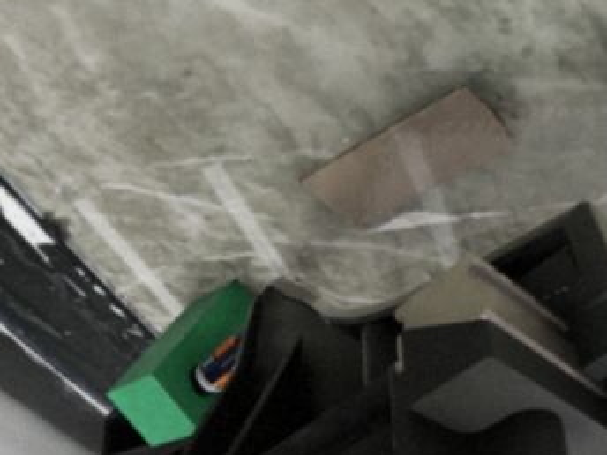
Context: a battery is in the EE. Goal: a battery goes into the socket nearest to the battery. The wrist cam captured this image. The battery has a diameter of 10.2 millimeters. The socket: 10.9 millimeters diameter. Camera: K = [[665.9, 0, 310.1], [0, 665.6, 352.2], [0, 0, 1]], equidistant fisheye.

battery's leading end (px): (209, 377)
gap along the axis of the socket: 2.6 mm
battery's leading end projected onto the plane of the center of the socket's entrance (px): (204, 379)
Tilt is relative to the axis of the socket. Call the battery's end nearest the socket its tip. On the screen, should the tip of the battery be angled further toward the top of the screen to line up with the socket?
Yes
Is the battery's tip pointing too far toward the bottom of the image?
Yes
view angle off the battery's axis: 40 deg
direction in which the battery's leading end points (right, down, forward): [-0.61, 0.43, 0.66]
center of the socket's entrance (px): (203, 379)
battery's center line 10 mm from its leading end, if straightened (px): (231, 368)
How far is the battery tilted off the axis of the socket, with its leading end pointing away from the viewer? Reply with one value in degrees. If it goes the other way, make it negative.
+3
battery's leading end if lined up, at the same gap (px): (208, 377)
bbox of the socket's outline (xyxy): [189, 362, 217, 397]
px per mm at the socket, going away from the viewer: 2.5
